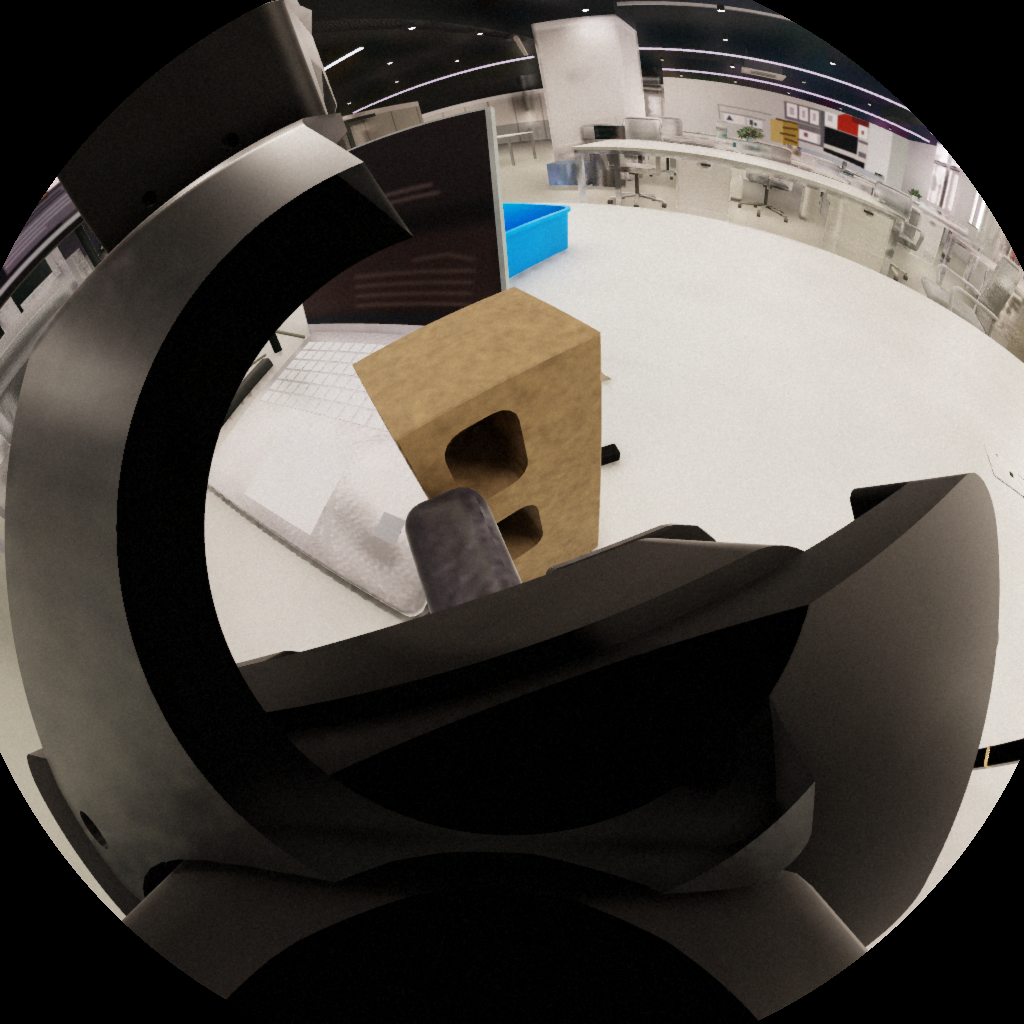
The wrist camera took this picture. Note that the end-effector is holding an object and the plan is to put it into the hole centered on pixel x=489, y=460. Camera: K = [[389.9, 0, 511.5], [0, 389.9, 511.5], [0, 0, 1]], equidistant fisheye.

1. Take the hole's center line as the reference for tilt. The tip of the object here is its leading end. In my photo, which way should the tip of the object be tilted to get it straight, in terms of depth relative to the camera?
Away from the camera
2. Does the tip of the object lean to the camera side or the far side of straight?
It leans to the camera side, by 6°.
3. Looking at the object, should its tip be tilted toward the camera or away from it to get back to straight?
away
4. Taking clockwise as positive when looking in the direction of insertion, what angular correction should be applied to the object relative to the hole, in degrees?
2°
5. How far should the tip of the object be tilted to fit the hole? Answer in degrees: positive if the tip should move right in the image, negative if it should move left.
-12°
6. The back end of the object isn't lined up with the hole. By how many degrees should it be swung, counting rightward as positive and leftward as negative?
+12°
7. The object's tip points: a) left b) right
b
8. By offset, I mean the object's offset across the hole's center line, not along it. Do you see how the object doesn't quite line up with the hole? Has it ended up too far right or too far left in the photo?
It's ended up too far left.
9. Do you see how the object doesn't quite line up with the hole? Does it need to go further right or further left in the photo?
It needs to go further right.
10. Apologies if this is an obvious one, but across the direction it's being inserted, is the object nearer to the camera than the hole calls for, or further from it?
further
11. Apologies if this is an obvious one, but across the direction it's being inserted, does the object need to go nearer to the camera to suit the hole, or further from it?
nearer
